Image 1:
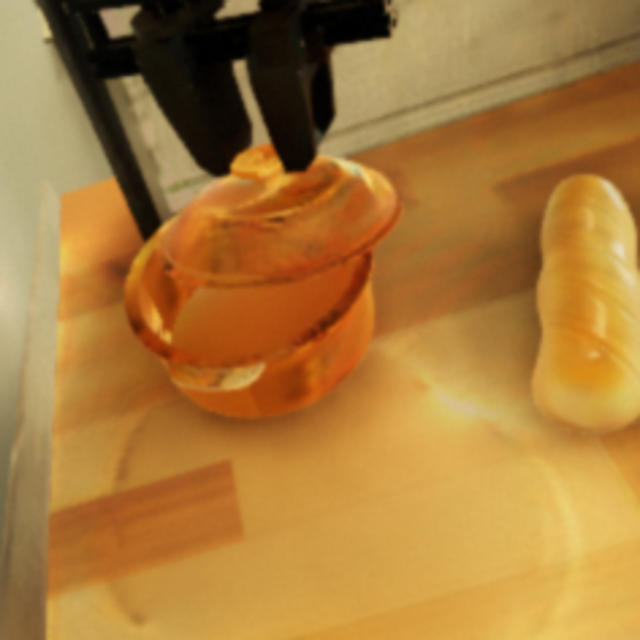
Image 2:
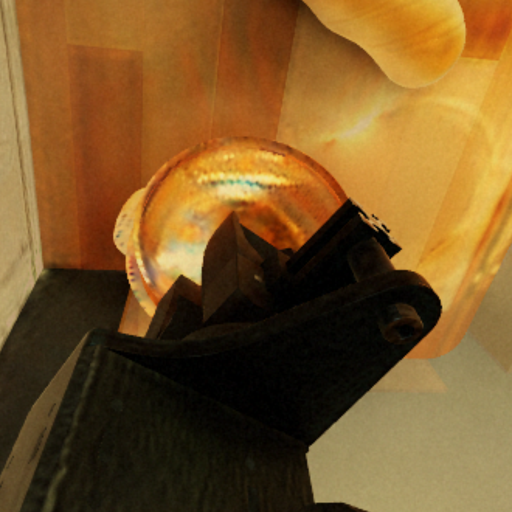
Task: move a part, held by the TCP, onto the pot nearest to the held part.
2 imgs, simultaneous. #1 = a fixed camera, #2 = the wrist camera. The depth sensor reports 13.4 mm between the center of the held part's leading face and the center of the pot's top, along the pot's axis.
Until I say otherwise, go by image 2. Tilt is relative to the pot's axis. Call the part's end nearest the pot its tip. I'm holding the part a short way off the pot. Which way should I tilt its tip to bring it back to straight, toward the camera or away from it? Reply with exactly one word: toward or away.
toward
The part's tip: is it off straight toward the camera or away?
Away, by 7°.
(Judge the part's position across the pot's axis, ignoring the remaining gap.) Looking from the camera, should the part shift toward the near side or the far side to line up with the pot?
Far side
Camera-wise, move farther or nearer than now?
Farther
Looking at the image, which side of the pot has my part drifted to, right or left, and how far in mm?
Right, 4.4 mm
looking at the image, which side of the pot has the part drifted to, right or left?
right
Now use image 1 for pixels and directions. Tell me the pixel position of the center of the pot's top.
(244, 264)
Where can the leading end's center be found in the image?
(278, 221)
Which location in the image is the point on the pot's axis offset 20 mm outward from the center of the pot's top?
(229, 222)
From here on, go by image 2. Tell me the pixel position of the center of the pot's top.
(233, 264)
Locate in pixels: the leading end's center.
(241, 248)
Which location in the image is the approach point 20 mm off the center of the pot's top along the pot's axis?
(240, 293)
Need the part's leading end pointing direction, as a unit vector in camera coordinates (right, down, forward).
[0.17, -0.42, 0.89]
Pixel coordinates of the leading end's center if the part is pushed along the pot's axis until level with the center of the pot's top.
(236, 232)
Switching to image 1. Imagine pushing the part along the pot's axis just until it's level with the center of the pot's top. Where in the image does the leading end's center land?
(287, 249)
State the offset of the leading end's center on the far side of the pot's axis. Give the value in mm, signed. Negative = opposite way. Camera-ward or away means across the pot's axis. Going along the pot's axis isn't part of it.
0.3
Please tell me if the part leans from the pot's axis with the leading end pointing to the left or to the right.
left
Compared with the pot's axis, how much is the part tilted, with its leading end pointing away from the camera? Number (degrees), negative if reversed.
-14
